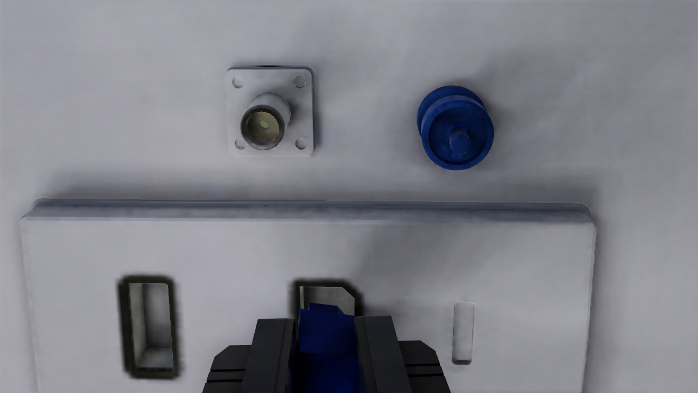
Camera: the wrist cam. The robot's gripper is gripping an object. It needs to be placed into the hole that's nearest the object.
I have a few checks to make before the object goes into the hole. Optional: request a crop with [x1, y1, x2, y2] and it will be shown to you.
[240, 233, 400, 393]
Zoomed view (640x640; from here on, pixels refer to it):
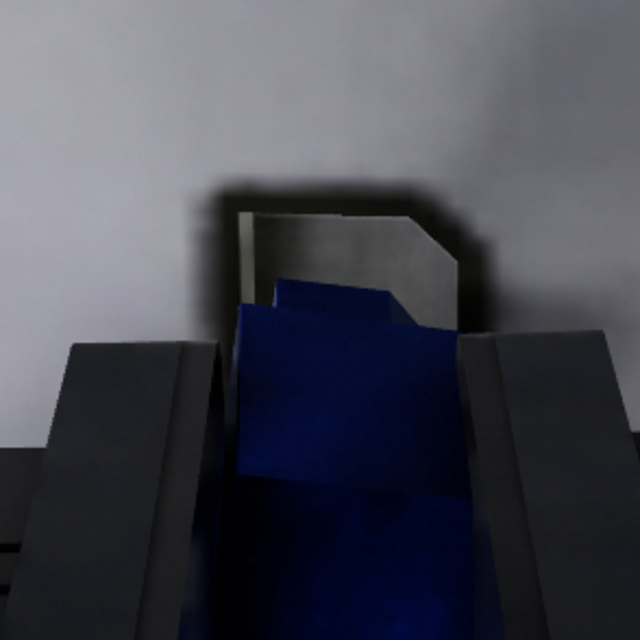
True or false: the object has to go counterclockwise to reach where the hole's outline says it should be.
True.
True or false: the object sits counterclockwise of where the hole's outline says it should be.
False.
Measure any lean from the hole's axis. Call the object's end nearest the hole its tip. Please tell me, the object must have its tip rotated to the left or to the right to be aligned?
To the right.
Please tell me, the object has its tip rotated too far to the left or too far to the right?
Too far to the left.
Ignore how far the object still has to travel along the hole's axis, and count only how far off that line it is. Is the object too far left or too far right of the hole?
left
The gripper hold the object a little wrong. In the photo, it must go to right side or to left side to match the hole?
Right side
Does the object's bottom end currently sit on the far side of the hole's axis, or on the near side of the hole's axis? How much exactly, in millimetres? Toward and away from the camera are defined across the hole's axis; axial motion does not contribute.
0.6 mm to the far side
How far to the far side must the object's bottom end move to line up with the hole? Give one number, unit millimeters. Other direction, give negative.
-0.6
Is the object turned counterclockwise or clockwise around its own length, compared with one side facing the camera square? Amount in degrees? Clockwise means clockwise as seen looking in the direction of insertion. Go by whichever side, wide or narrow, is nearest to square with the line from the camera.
10° clockwise
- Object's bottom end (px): (331, 433)
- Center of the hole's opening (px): (349, 393)
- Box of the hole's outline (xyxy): [237, 214, 458, 565]
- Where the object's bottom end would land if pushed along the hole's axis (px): (334, 401)
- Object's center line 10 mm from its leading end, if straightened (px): (320, 528)
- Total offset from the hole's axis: 0.9 mm
